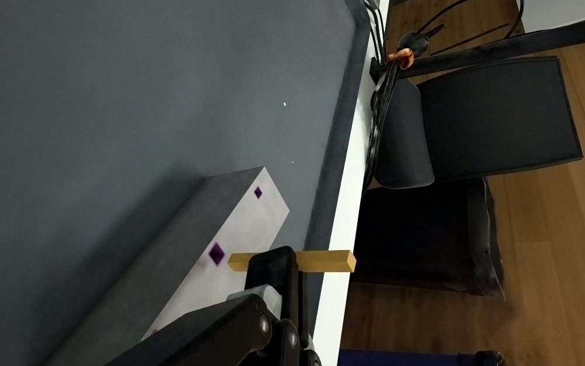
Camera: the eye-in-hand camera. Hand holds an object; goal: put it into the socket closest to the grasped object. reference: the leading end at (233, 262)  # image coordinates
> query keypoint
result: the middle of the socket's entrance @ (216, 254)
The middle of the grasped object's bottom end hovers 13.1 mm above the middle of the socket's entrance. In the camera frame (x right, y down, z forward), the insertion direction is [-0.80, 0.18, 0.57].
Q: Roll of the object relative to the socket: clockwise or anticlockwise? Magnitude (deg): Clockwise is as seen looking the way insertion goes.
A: 5° anticlockwise

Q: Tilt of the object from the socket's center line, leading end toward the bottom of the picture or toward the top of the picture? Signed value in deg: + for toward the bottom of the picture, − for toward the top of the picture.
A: 0

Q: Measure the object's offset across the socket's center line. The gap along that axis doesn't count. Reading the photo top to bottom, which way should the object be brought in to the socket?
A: Toward the top

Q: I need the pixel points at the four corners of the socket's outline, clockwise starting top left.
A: (216, 242), (224, 254), (217, 265), (208, 253)

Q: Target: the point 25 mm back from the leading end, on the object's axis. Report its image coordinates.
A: (274, 261)

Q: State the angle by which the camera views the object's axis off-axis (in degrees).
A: 48

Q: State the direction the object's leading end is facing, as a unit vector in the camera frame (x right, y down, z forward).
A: [-0.80, 0.18, 0.57]

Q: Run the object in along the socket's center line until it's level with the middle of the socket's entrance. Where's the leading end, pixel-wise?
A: (214, 262)
